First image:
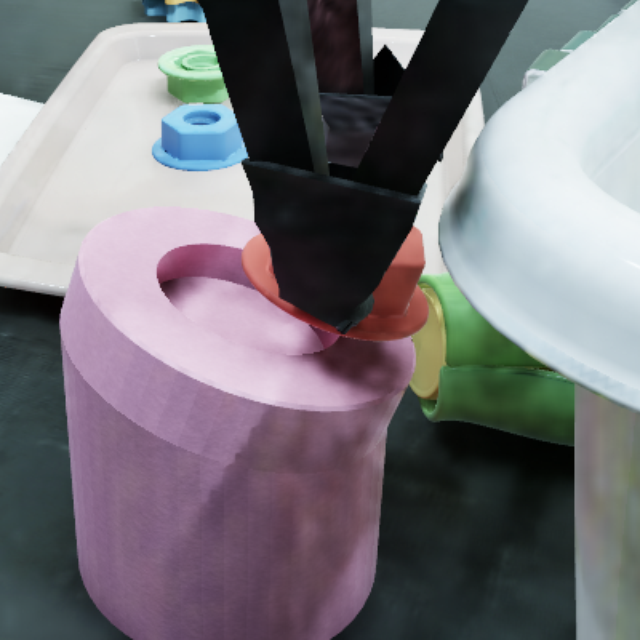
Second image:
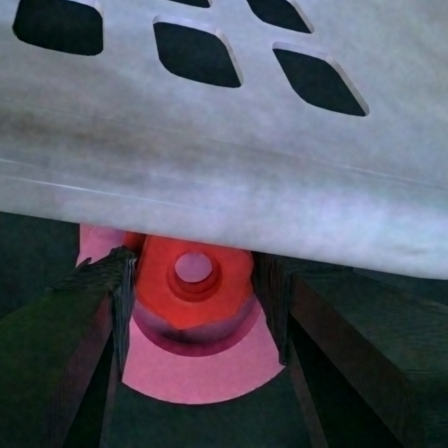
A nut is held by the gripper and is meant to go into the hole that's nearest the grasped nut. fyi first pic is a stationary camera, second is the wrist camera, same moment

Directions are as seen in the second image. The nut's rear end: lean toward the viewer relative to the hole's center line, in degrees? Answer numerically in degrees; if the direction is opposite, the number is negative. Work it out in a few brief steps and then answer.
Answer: If it were straight, the nut would be seen about 19° from end-on
It's seen about 20° from end-on
Its rear end leans 20 - 19 = 1° away from the viewer, so its leading end points toward the viewer
=> -1
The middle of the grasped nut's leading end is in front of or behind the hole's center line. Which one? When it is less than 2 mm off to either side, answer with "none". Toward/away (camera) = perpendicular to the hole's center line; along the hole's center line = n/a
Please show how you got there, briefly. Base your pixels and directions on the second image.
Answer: The second image: leading end at x=192, y=257, hole at x=195, y=295
The first image: leading end at x=332, y=287, hole at x=248, y=295
Let g be the gap along the axis, d the offset away from the second image's camera, and s the offset to the right in the second image
s ≈ 0.2 mm
In the second image it looks -9.2 mm out along the axis: 0.37 g + 0.93 d = -9.2
In the first image it looks 6.9 mm out along the axis: 0.88 g + 0.01 d - 0.47 s = 6.9
Solving: g = 8.1 mm, d = -13.1 mm
=> In front
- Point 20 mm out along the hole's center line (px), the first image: x=285, y=202
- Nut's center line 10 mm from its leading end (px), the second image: x=193, y=272
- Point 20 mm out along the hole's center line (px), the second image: x=199, y=327
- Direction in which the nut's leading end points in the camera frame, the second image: [-0.01, -0.26, 0.97]
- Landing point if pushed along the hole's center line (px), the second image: x=190, y=247
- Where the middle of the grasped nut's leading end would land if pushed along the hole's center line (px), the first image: x=316, y=323
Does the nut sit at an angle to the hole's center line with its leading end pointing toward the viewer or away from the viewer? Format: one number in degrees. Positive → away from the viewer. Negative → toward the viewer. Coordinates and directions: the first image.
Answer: 0
